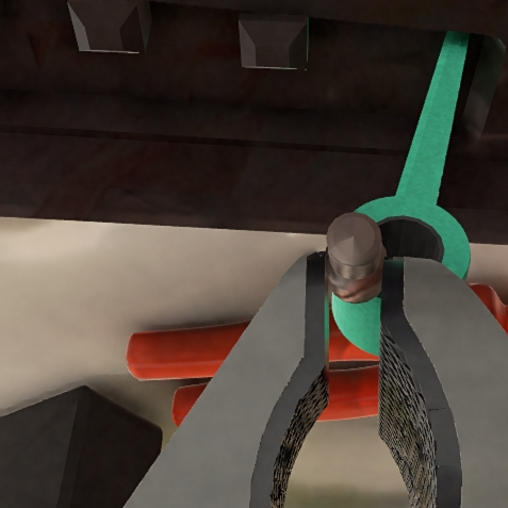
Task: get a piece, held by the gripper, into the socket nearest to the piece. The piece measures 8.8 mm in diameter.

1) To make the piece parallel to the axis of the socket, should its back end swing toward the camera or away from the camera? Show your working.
If it were straight, the piece would be seen about 36° from end-on
It's seen about 14° from end-on
Its back end leans 36 - 14 = 22° toward the camera, so its leading end points away from the camera
Final answer: away

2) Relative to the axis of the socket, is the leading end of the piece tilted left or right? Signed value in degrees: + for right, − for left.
2

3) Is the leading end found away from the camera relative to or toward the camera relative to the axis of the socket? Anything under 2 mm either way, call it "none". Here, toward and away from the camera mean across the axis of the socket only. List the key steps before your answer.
Leading end at (356, 276), socket at (403, 247)
Gap along the axis ≈ 1.5 mm
Pushed straight in, it lands at (356, 281)
Its miss has a component of 40.1 px toward the camera
Scale that way ≈ 5.3 px/mm
Offset = 40.1 / 5.3 = 7.6 mm
Final answer: toward

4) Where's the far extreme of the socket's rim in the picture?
(406, 219)

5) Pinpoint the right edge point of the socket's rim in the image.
(439, 252)

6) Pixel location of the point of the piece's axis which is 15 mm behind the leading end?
(354, 248)

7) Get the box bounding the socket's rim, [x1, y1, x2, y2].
[367, 219, 439, 277]

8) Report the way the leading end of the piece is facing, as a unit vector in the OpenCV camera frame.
[0.03, 0.25, 0.97]

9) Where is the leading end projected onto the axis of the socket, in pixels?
(404, 241)

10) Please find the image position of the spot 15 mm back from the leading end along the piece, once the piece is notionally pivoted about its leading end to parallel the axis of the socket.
(362, 212)

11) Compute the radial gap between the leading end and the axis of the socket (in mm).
10.0
